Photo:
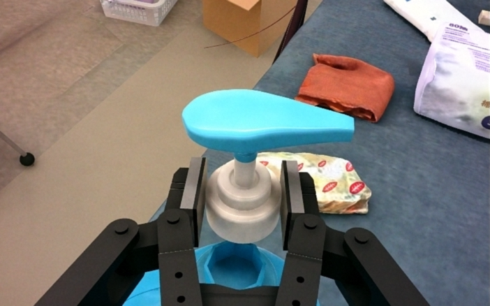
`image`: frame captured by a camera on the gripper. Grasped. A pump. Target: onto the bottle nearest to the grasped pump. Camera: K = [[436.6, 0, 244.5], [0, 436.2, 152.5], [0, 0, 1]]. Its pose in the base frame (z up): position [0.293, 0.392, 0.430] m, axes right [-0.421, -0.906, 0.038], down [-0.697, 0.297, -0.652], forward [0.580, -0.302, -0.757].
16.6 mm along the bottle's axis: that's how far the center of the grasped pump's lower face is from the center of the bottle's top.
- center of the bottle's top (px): [235, 264]
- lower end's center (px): [242, 211]
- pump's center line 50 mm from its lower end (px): [245, 142]
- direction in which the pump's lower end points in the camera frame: [-0.03, 0.65, 0.76]
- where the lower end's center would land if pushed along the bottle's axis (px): [241, 228]
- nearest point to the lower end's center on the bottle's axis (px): [235, 248]
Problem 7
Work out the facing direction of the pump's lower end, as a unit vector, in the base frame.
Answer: [0.00, -0.01, -1.00]
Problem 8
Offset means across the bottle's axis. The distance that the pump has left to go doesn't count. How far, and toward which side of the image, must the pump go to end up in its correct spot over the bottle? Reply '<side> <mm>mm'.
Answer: left 2.3mm
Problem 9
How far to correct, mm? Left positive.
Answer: 2.3 mm
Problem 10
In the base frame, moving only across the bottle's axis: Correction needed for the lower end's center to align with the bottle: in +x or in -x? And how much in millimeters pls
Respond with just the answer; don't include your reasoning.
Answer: -x, 17.0 mm
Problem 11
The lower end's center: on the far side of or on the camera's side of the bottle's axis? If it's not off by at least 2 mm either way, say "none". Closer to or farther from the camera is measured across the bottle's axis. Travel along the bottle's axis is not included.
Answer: far side
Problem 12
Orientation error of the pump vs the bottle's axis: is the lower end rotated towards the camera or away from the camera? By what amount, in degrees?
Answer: 0°
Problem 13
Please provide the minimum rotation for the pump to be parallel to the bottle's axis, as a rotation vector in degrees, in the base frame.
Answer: [1, 0, 0]
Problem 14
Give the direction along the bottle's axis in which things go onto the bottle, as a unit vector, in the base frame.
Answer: [0.00, 0.00, -1.00]
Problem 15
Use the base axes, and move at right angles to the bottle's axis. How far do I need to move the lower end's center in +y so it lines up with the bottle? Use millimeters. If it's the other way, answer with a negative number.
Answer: 11.3
